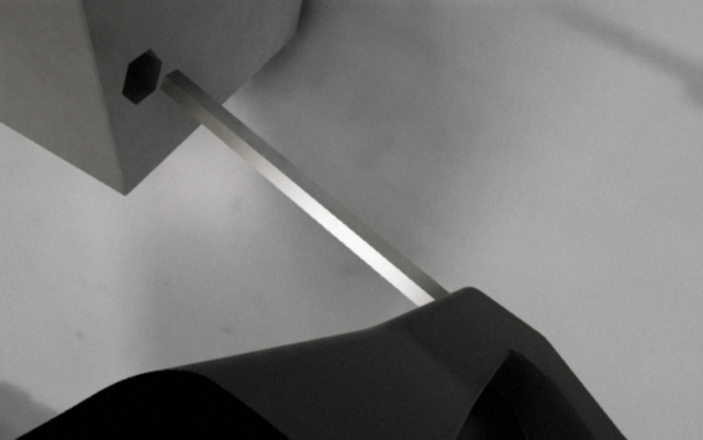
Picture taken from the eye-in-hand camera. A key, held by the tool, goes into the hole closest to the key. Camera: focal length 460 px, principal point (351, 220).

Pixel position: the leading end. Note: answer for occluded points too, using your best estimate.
(172, 82)

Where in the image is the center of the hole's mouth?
(143, 77)

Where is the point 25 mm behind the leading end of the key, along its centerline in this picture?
(278, 170)

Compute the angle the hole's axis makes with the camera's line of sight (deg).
60 degrees

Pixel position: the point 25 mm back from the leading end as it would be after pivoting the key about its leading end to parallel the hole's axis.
(297, 155)

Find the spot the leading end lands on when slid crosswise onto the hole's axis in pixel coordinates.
(171, 94)

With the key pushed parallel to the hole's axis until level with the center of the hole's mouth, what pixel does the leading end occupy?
(142, 64)

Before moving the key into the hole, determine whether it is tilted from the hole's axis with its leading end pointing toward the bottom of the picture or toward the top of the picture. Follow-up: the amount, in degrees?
up, 9 degrees

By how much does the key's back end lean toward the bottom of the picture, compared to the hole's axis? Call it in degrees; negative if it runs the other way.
9

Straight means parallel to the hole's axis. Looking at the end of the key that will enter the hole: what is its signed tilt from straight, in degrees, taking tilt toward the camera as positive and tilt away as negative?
-10°

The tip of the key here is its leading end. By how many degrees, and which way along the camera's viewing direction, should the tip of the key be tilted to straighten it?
10° toward the camera

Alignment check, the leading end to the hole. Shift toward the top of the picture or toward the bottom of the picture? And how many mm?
down, 1.9 mm

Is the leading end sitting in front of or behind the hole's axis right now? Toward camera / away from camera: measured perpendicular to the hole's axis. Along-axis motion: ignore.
in front

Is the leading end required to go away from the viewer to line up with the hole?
yes
